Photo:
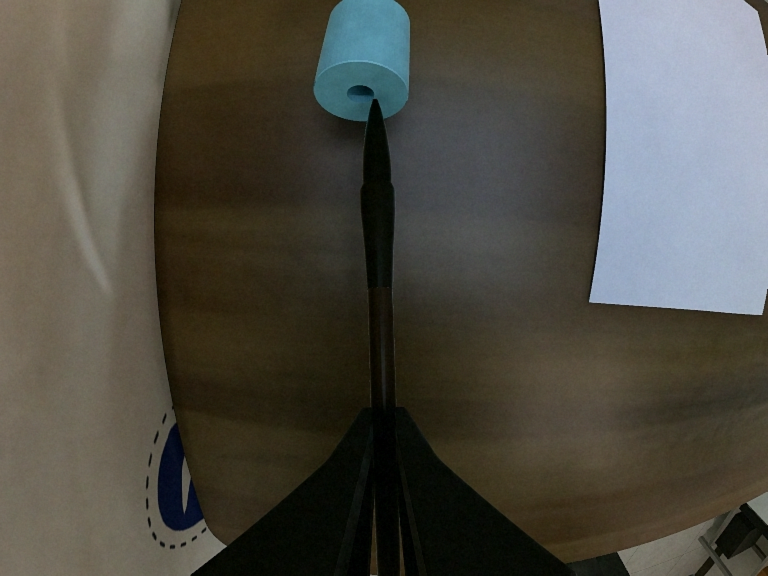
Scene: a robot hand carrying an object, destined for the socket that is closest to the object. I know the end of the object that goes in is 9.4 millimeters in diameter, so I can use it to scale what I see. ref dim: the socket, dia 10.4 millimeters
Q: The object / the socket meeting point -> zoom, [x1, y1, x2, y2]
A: [310, 80, 420, 190]
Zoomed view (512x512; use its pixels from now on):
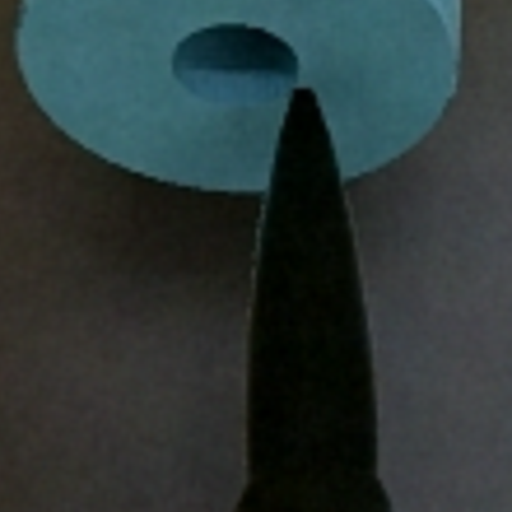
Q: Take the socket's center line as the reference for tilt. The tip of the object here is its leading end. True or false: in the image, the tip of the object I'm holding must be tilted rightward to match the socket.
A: True
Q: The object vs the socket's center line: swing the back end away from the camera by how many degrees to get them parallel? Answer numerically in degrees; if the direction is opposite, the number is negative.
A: -1
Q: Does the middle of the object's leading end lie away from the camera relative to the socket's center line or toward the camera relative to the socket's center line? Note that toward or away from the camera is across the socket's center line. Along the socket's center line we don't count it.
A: away
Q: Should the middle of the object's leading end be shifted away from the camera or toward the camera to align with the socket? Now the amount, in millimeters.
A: toward, 1.7 mm
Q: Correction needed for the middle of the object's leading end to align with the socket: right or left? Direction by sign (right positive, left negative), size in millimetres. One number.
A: -5.7
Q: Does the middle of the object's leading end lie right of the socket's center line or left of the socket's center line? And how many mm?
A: right, 5.7 mm
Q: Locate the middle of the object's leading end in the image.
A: (303, 89)
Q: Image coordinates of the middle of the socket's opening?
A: (235, 66)
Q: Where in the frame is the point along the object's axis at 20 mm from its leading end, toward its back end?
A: (308, 286)
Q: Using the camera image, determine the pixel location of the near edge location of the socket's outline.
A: (238, 24)
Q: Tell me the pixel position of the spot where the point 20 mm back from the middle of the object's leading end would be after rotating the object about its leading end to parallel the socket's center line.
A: (286, 283)
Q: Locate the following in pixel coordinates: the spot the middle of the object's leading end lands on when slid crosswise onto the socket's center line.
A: (235, 70)
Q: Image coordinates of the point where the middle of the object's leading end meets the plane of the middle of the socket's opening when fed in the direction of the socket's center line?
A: (303, 85)
